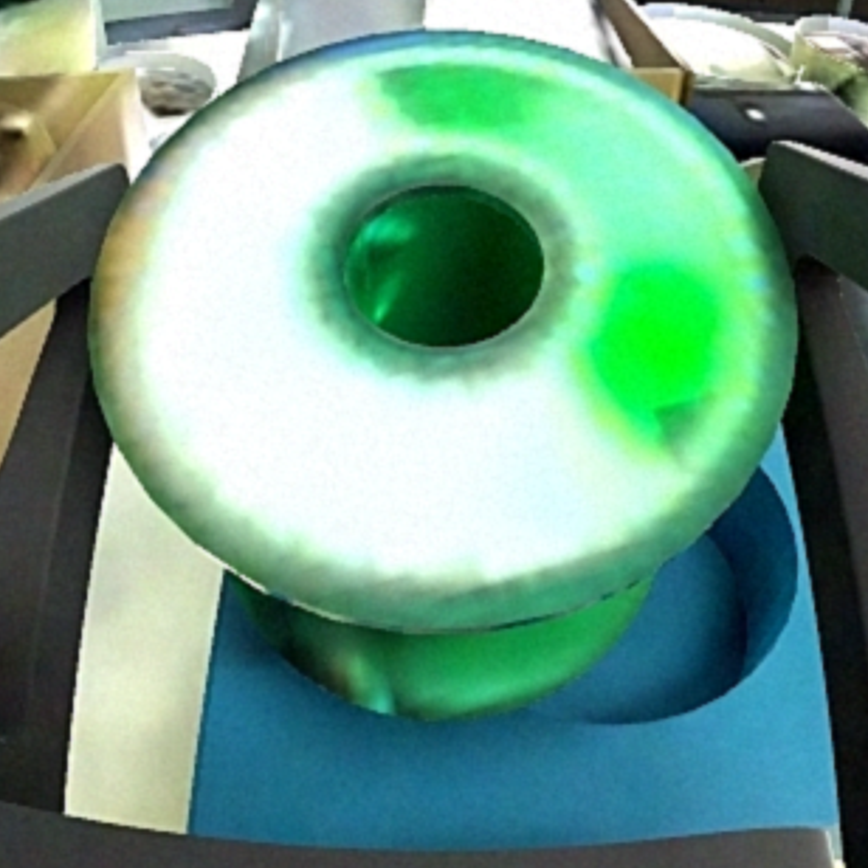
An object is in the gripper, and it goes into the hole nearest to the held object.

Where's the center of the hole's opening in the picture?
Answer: [603, 531]

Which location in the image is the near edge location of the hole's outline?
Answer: [582, 723]

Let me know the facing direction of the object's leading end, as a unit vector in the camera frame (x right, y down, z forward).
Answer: [-0.03, 0.54, 0.84]

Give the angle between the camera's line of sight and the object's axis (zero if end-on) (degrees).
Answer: 19.7

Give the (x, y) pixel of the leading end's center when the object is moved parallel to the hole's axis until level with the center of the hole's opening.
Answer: [440, 536]

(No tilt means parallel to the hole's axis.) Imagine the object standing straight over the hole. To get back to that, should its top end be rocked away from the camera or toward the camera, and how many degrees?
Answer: Away from the camera, 16.1 degrees.

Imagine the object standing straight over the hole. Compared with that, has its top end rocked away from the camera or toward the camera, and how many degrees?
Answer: Toward the camera, 16.1 degrees.

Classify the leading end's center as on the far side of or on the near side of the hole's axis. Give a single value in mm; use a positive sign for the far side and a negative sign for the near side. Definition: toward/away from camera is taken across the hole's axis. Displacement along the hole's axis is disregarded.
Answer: -7.2

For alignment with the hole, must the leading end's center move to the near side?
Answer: No

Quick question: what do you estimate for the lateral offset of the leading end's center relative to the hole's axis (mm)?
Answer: 31.7
